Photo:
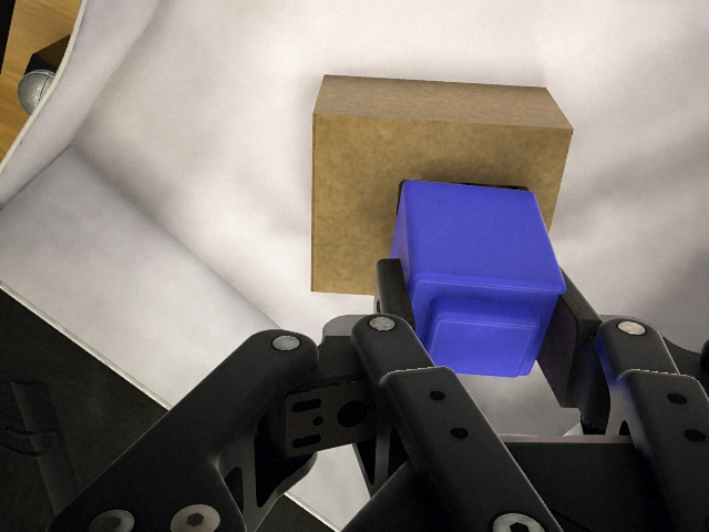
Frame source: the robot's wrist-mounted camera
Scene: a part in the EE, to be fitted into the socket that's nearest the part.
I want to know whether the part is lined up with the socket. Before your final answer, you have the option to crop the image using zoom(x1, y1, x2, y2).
zoom(290, 0, 650, 360)
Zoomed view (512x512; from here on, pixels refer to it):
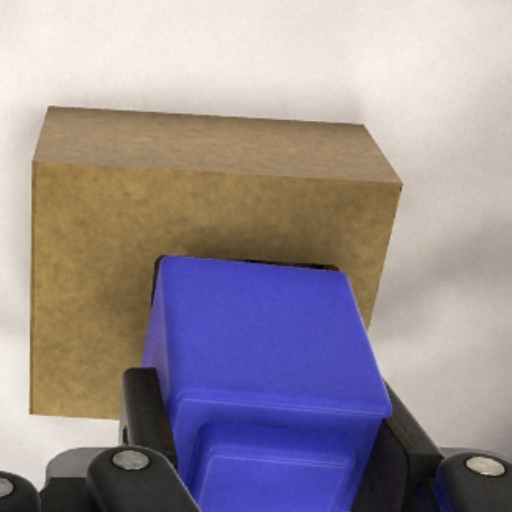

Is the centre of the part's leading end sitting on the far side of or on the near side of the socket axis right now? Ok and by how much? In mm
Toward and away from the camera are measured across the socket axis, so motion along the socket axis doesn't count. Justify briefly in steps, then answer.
Leading end at [237, 326], socket at [237, 331]
Gap along the axis ≈ 4.9 mm
Pushed straight in, it lands at [235, 314]
Its miss has a component of 17.7 px to the near side
Scale that way ≈ 4.24 px/mm
Offset = 17.7 / 4.24 = 4.2 mm
Final answer: near side, 4.2 mm

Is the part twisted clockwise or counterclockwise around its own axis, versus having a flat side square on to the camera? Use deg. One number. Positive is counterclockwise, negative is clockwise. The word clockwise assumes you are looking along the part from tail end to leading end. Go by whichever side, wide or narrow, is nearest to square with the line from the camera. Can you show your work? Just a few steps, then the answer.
Across its leading end, its midline runs from [148, 317] to [325, 334]
Square to the camera, that would run from [149, 341] to [328, 309]
So it's rolled about 20° clockwise
Final answer: -20

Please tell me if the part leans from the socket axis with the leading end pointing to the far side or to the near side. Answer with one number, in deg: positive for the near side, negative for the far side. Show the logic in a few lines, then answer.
If it were straight, the part would be seen about 30° from end-on
It's seen about 38° from end-on
Its tail end leans 38 - 30 = 8° to the far side, so its leading end points to the near side
Final answer: +8

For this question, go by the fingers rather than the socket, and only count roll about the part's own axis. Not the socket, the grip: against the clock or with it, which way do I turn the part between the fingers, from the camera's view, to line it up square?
against

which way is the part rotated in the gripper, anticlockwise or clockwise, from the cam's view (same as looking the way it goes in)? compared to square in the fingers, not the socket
clockwise

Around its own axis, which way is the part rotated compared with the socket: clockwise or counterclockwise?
clockwise

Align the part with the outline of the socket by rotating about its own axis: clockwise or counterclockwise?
counterclockwise
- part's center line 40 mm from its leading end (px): [263, 473]
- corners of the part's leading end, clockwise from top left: [161, 250], [348, 268], [305, 393], [137, 378]
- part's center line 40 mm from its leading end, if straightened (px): [259, 445]
